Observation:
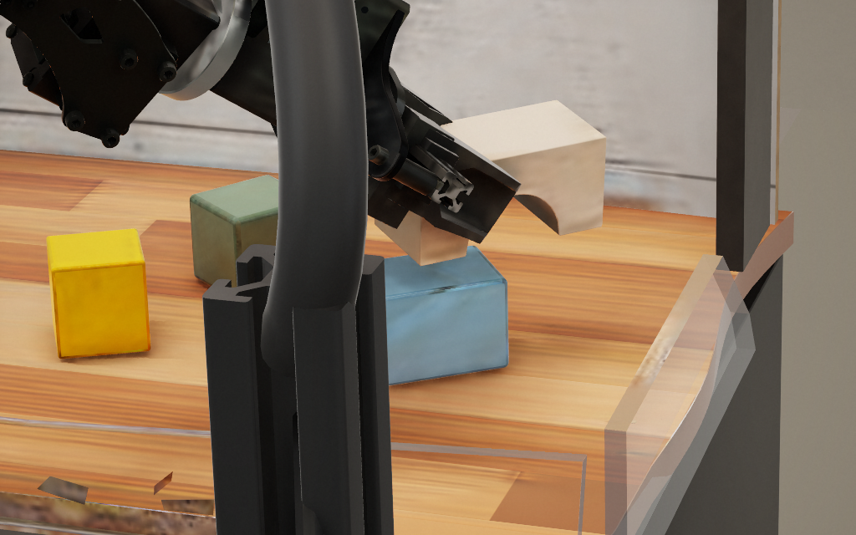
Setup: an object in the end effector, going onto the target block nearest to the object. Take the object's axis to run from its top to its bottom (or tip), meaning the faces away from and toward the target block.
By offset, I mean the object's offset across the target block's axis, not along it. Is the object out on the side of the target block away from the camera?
Yes
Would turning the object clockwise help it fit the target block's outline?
Yes.
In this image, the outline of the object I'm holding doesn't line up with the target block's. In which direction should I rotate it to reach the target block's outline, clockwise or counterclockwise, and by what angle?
Clockwise, 10°.
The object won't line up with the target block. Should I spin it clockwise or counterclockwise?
Spin it 10° clockwise.
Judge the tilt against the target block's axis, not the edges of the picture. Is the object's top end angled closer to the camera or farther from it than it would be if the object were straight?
It's angled closer to the camera.
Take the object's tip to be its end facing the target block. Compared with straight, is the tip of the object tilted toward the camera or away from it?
The tip is tilted 4° away from the camera.
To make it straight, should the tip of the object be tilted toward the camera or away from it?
The tip should be tilted 4° toward the camera.
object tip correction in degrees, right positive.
3
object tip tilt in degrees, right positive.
-3
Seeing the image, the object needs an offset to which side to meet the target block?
The left
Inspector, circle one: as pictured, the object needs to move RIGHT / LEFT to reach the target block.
Left
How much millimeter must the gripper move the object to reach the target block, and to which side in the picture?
28.1 mm to the left
